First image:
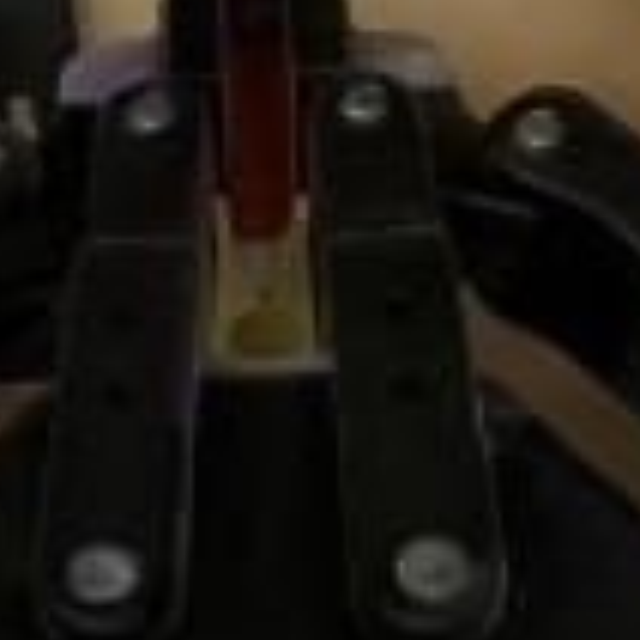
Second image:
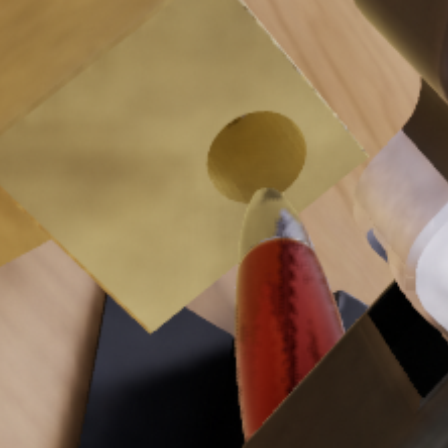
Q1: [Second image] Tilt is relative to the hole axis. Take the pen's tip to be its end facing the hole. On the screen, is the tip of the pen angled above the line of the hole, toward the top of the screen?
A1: Yes

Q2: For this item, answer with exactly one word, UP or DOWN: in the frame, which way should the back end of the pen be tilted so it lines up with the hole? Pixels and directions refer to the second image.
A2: UP

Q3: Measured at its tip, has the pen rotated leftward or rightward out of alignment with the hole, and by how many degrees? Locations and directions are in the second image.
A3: Rightward, 11°

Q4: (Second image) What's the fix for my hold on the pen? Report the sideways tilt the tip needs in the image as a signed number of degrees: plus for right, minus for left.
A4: -11°

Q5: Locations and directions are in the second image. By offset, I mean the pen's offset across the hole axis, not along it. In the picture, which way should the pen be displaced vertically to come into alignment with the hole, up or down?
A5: Up

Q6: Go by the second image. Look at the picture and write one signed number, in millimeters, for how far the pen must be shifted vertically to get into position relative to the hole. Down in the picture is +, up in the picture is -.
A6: -1.5 mm

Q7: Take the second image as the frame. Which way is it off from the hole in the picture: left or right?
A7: Left

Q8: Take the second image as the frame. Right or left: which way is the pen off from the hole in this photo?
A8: It's off to the left.

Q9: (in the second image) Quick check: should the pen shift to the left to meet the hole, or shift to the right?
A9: It should shift to the right.
